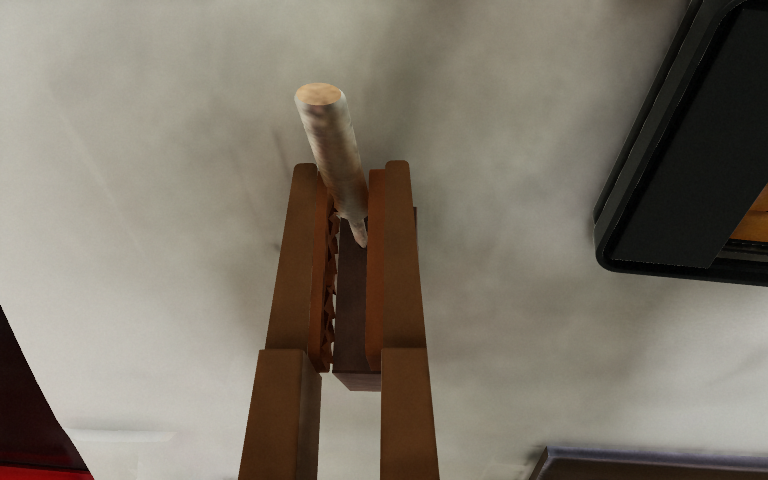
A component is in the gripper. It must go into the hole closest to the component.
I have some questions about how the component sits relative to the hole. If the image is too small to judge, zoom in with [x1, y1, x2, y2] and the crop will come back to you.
[300, 160, 430, 290]
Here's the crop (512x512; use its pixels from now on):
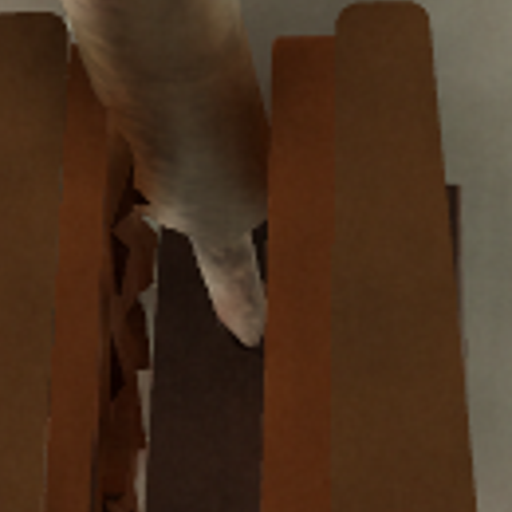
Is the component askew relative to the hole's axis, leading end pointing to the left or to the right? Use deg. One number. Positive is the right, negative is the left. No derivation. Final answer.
0
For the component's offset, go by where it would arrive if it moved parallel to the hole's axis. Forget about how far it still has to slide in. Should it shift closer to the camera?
No
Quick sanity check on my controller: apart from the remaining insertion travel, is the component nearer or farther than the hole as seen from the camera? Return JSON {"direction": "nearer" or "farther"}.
{"direction": "nearer"}
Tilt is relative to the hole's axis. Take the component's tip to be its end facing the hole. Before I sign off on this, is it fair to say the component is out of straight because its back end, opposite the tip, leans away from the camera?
Yes
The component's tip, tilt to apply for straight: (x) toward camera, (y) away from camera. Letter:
y
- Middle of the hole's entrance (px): [280, 320]
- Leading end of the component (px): [250, 340]
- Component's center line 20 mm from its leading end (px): [204, 184]
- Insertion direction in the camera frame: [0.06, 0.31, 0.95]
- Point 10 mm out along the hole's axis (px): [267, 266]
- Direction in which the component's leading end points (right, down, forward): [0.09, 0.39, 0.92]
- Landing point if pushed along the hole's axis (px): [262, 382]
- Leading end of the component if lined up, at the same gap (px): [269, 275]
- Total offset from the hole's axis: 4 mm
